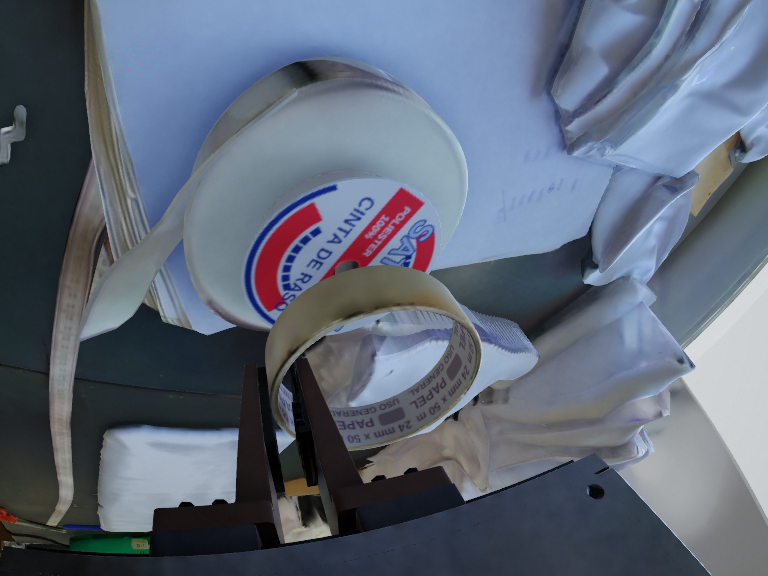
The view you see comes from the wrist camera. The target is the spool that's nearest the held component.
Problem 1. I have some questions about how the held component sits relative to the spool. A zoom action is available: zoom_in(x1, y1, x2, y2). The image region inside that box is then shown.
zoom_in(110, 30, 550, 470)
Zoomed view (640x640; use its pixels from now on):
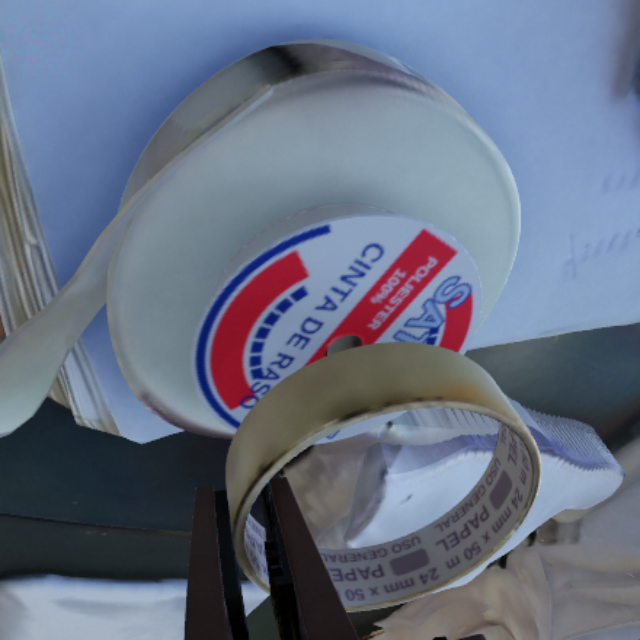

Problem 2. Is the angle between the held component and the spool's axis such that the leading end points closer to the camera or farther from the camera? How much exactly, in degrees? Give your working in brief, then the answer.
If it were straight, the held component would be seen about 60° from end-on
It's seen about 48° from end-on
Its rear end leans 60 - 48 = 12° closer to the camera, so its leading end points farther from the camera
=> 12 degrees farther

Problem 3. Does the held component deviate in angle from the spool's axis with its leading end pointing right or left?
Right

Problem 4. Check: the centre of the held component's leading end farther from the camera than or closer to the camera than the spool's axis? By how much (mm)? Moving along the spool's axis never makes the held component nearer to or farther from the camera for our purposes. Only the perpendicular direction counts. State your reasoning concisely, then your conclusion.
Leading end at (372, 465), spool at (346, 350)
Gap along the axis ≈ 20.5 mm
Pushed straight on, it lands at (348, 409)
Its miss has a component of 54.8 px farther from the camera
Scale that way ≈ 2.24 px/mm
Offset = 54.8 / 2.24 = 24.5 mm
=> 24.5 mm farther

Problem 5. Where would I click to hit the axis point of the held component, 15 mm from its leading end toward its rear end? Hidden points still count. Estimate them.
(388, 505)

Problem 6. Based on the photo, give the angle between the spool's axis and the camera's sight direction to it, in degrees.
49

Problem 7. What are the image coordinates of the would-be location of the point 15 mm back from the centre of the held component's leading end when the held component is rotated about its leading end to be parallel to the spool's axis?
(393, 510)

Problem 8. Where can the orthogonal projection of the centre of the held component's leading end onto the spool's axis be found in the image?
(373, 409)
